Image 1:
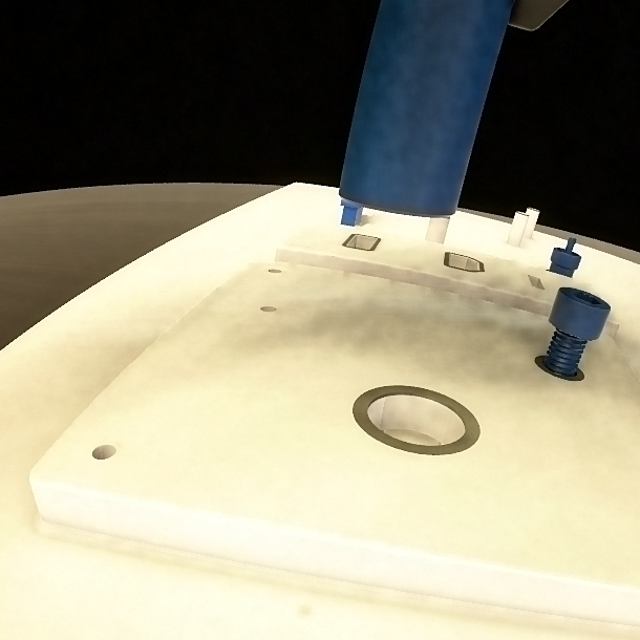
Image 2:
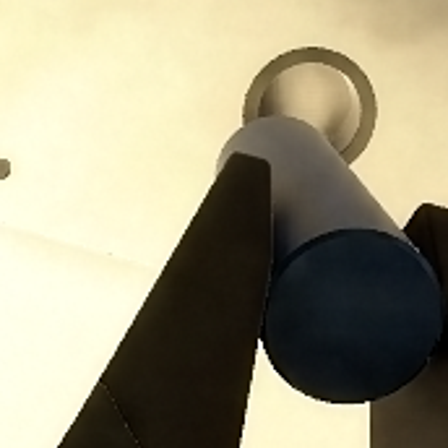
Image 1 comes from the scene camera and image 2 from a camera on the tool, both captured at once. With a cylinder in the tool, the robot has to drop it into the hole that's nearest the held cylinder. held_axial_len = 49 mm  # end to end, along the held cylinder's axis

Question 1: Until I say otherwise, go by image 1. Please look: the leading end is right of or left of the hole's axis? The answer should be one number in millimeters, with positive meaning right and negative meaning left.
-10.2
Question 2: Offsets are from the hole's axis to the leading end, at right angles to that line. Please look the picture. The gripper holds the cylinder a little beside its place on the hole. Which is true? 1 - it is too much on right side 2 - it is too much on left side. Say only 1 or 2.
2
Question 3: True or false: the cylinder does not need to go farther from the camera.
False
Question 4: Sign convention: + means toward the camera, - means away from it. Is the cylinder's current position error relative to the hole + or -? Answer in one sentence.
The error is +.
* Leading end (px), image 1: [396, 204]
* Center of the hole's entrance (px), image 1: [417, 416]
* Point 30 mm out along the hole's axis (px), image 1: [460, 248]
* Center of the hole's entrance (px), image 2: [310, 114]
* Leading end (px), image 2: [275, 175]
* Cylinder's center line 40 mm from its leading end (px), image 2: [333, 282]
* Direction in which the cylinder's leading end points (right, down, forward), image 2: [-0.07, -0.20, 0.98]
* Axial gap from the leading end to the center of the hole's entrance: 35.1 mm
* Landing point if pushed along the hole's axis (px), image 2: [243, 119]
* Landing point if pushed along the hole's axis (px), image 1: [355, 417]
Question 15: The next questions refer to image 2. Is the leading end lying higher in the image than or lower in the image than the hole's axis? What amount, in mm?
Lower, 0.6 mm
